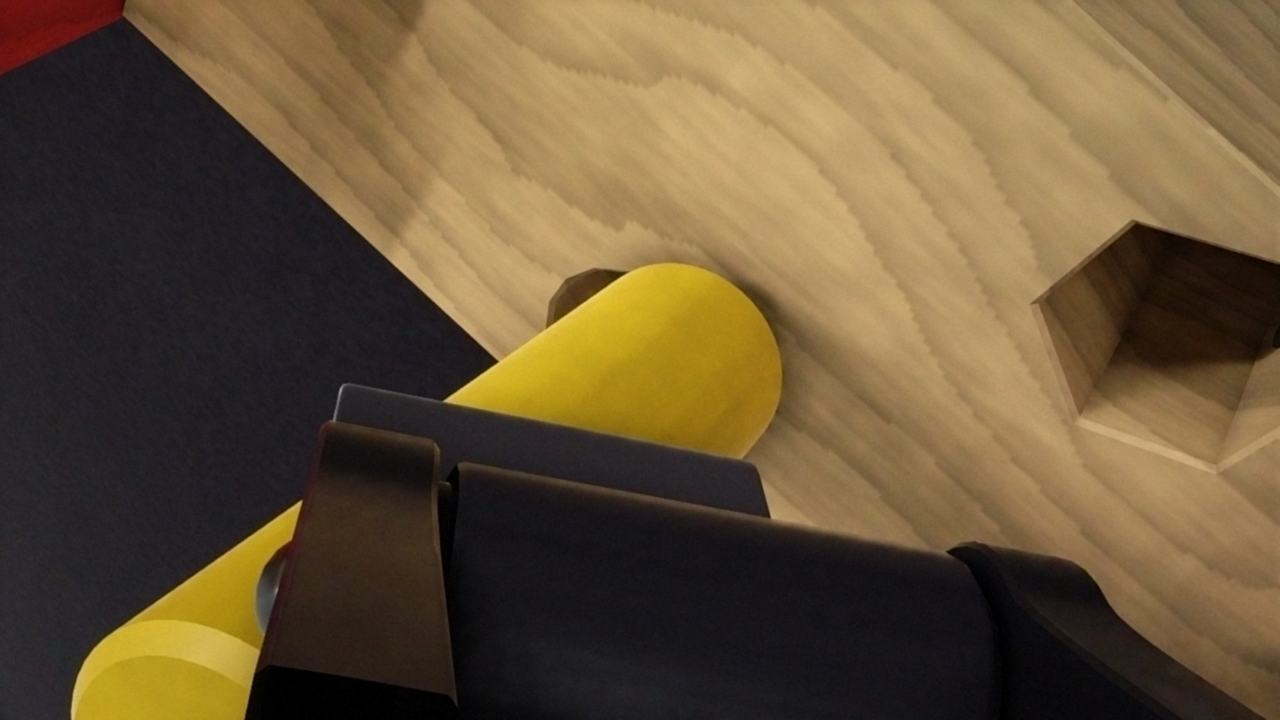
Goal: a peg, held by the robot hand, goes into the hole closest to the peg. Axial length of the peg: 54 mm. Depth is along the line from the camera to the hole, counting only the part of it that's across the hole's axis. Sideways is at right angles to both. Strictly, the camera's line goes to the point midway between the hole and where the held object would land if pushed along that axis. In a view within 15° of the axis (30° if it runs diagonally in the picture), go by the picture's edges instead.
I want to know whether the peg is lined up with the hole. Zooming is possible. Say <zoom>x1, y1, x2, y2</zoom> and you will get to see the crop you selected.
<zoom>440, 30, 1110, 700</zoom>
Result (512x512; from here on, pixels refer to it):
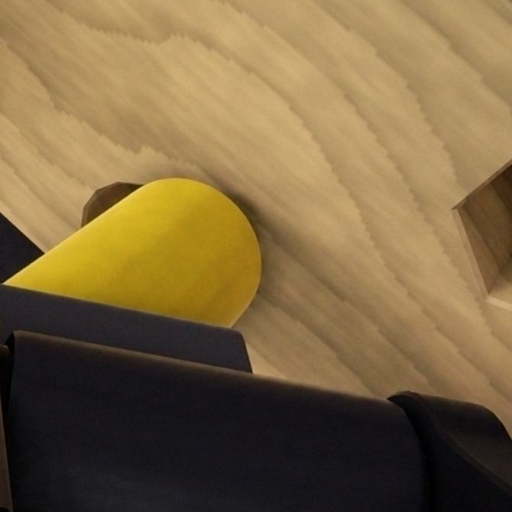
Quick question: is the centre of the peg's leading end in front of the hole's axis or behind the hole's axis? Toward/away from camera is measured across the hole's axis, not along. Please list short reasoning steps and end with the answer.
Leading end at (187, 253), hole at (148, 252)
Gap along the axis ≈ 4.2 mm
Pushed straight in, it lands at (207, 231)
Its miss has a component of 55.7 px toward the viewer
Scale that way ≈ 6.83 px/mm
Offset = 55.7 / 6.83 = 8.2 mm
Answer: In front
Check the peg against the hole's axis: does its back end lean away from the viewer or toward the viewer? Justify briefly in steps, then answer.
Leading end at (187, 253)
10 mm back along its center line: (146, 290)
If it were straight, that would be at (133, 311)
The difference has a component of 20.9 px toward the viewer
At about 7.29 px/mm, that's 20.9 / 7.29 = 2.9 mm
Its back end leans asin(2.9 / 10) = 17° that way, so its leading end points away from the viewer
Answer: Toward
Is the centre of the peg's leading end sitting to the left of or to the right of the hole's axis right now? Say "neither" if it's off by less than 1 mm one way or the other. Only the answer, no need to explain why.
Right
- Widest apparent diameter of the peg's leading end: 161 px
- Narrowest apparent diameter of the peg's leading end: 140 px
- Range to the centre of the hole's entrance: 11.1 cm
